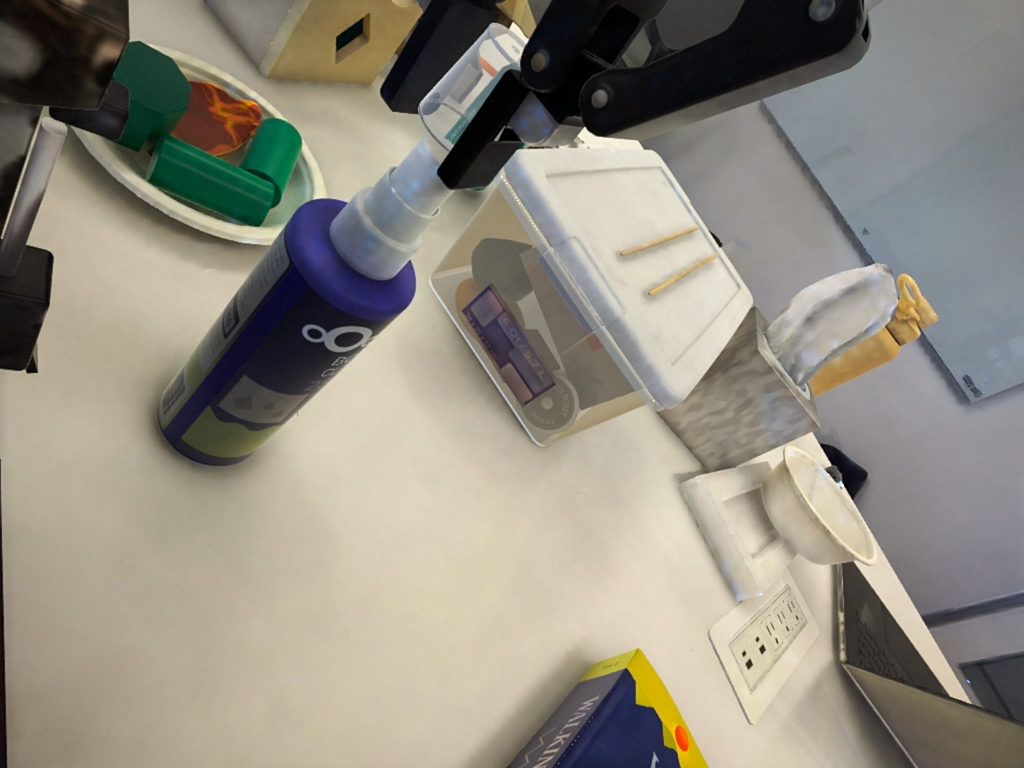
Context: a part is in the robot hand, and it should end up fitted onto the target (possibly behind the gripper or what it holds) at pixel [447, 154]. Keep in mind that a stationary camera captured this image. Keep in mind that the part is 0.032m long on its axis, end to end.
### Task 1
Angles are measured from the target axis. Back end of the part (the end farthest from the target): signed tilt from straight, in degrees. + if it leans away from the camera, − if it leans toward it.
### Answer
-3.1°

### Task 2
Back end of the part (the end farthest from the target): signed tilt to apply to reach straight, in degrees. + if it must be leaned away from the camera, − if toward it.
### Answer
3.1°

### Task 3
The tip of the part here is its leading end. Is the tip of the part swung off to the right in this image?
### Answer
Yes.

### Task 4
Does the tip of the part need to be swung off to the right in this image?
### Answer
No.

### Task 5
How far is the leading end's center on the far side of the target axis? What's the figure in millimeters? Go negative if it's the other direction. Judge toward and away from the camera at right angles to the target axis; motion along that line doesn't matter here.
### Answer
6.8

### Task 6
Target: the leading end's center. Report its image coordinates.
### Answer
(453, 132)

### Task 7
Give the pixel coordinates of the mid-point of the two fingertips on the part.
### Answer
(432, 143)

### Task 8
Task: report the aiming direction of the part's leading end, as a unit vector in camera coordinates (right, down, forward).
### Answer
[-0.62, 0.48, 0.62]

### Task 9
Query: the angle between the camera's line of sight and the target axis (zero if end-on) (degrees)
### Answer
65.6°

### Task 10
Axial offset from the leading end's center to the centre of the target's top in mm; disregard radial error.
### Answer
3.5 mm

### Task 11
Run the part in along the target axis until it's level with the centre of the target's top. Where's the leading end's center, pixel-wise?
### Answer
(446, 140)
